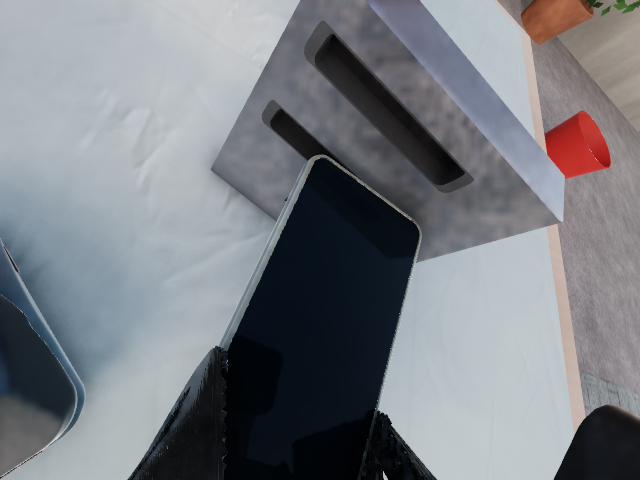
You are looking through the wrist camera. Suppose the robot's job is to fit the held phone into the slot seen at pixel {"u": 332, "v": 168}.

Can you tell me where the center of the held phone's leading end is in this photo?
(370, 192)
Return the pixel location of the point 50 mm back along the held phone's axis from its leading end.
(341, 274)
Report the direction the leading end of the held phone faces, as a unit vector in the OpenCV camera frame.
[0.34, -0.85, 0.40]
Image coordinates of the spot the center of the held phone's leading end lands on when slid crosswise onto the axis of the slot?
(327, 175)
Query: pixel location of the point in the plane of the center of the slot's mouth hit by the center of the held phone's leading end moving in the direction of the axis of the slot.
(373, 185)
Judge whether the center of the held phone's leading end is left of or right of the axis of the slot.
right
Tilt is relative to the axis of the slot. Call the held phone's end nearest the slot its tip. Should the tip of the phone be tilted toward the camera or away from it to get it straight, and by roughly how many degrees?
Away from the camera, 7°
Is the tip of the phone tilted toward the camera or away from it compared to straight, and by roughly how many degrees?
Toward the camera, 7°
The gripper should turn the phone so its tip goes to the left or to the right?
So the tip goes to the right.
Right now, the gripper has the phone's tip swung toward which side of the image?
Left
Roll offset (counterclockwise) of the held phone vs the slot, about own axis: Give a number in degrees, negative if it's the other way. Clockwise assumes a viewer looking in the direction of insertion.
-1
